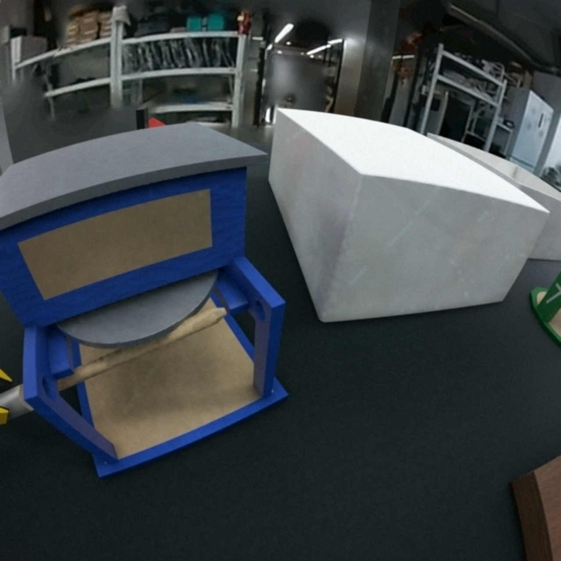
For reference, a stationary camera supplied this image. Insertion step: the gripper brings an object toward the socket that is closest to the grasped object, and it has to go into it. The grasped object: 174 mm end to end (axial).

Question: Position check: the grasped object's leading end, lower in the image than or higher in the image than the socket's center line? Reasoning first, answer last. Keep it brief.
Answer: Leading end at x=225, y=310, socket at x=259, y=309
Gap along the axis ≈ 15.9 mm
Pushed straight in, it lands at x=253, y=300
Its miss has a component of 11.1 px up in the image
Scale that way ≈ 1.94 px/mm
Offset = 11.1 / 1.94 = 5.7 mm
=> Higher

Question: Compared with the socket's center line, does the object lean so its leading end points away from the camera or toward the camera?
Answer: Toward

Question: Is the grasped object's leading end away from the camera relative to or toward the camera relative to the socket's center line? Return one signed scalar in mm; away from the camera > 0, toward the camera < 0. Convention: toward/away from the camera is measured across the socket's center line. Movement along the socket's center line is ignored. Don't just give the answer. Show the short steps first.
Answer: Leading end at x=225, y=310, socket at x=259, y=309
Gap along the axis ≈ 15.9 mm
Pushed straight in, it lands at x=253, y=300
Its miss has a component of 2.3 px away from the camera
Scale that way ≈ 0.71 px/mm
Offset = 2.3 / 0.71 = 3.2 mm
=> 3.2

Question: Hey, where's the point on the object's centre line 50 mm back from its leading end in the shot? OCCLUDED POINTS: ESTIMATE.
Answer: x=139, y=348

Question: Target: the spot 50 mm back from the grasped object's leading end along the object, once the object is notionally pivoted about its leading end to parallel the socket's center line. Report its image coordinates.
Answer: x=131, y=346

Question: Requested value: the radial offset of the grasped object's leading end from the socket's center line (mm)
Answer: 6.6 mm
